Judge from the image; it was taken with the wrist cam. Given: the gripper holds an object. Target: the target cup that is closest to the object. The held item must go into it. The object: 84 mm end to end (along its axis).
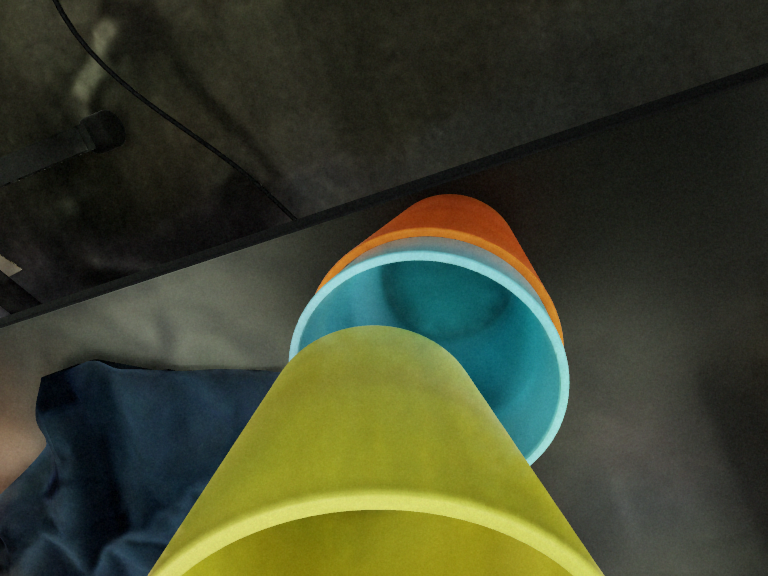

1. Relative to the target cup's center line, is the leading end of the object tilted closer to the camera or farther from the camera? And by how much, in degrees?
6° farther
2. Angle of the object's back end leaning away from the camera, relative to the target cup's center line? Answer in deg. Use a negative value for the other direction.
-6
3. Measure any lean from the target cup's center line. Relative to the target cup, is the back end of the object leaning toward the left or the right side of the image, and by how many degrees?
Toward the right side, 10 degrees
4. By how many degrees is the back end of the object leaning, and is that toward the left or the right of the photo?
10°, toward the right.
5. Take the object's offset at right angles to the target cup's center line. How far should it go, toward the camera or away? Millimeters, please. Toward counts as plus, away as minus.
+5.7 mm
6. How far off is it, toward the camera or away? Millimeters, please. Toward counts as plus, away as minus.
-5.7 mm
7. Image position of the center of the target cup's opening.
(423, 384)
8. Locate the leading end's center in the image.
(373, 420)
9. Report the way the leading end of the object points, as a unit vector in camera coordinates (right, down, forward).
[-0.02, -0.33, 0.94]
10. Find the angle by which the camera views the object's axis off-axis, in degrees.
31
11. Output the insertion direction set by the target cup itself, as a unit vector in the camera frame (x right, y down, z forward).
[0.17, -0.39, 0.91]
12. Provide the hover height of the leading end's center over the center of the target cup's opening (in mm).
14.6
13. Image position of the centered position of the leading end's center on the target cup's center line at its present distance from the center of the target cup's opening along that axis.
(417, 413)
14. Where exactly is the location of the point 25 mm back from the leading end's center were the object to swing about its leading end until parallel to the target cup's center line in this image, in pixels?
(354, 482)
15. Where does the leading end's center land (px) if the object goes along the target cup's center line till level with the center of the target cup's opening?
(383, 391)
